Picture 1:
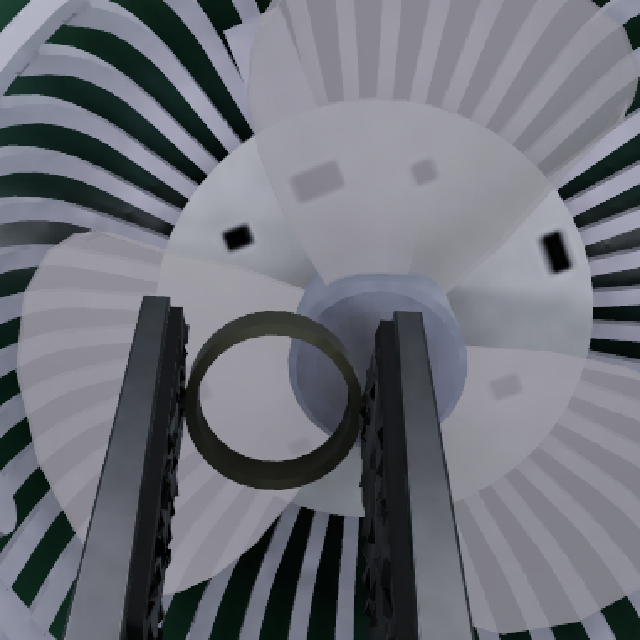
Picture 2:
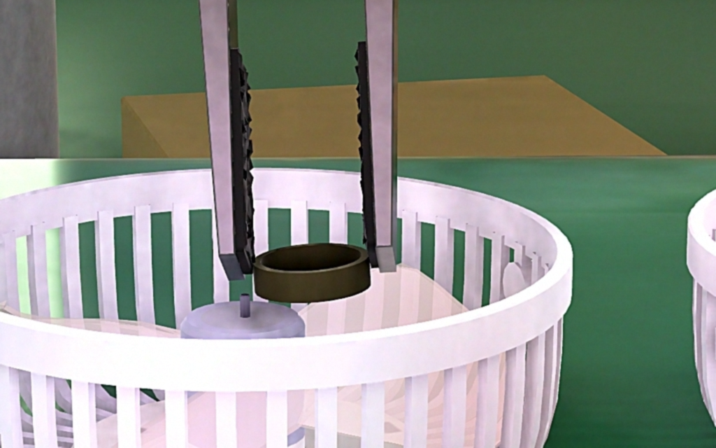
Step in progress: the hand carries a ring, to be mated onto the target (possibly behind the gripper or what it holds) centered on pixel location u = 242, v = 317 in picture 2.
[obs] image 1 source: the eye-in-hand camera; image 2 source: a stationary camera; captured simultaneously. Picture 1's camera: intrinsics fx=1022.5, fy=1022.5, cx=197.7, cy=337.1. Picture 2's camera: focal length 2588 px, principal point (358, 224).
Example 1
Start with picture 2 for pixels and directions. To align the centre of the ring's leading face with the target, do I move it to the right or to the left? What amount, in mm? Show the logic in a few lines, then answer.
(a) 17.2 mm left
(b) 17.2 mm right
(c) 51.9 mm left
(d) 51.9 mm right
Leading end at (312, 287), target at (242, 317)
Gap along the axis ≈ 6.7 mm
Pushed straight on, it lands at (313, 313)
Its miss has a component of 70.5 px to the right
Scale that way ≈ 4.09 px/mm
Offset = 70.5 / 4.09 = 17.2 mm
Answer: a

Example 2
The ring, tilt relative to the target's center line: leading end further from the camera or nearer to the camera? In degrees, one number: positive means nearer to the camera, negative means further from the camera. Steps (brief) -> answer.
Leading end at (312, 287)
10 mm back along its center line: (310, 247)
If it were straight, that would be at (312, 247)
The difference has a component of 0.3 px further from the camera
At about 1.1 px/mm, that's 0.3 / 1.1 = 0.3 mm
Its tail end leans asin(0.3 / 10) = 2° that way, so its leading end points nearer to the camera
Answer: 2

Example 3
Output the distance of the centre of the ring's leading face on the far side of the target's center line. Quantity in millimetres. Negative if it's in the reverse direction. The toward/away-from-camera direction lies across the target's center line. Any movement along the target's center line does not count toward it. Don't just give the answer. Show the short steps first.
Picture 2: leading end at (312, 287), target at (242, 317)
Picture 1: leading end at (273, 393), target at (377, 369)
Let g be the gap along the axis, d the offset away from picture 2's camera, and s the offset to the right in picture 2
s ≈ 17.2 mm
In picture 2 it looks 7.1 mm out along the axis: 0.96 g + 0.29 d = 7.1
In picture 1 it looks 2.1 mm out along the axis: 0.31 g + 0.94 d - 0.13 s = 2.1
Solving: g = 6.7 mm, d = 2.4 mm
Answer: 2.4
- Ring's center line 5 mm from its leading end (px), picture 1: (273, 403)
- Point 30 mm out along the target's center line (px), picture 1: (384, 434)
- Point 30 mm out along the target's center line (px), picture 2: (241, 197)
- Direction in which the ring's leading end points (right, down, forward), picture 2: [0.06, 0.97, 0.24]
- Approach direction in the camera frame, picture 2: [0.00, 0.97, 0.26]
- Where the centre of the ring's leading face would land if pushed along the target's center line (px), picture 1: (275, 380)
